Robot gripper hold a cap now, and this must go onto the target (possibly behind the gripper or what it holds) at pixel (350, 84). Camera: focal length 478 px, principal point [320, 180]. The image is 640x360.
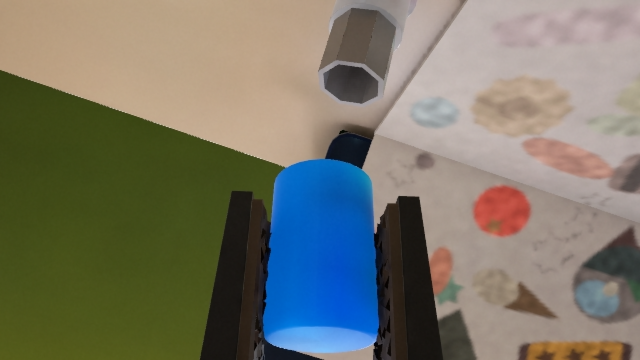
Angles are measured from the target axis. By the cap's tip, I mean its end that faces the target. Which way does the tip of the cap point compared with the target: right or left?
Left

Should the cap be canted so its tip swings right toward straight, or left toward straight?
Right

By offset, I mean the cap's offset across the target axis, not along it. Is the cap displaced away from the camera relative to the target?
Yes

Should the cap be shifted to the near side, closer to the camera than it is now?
Yes

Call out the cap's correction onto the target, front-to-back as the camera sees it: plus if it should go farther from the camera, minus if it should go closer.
-3.2 mm

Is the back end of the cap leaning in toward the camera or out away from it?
toward

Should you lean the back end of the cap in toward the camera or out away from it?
away
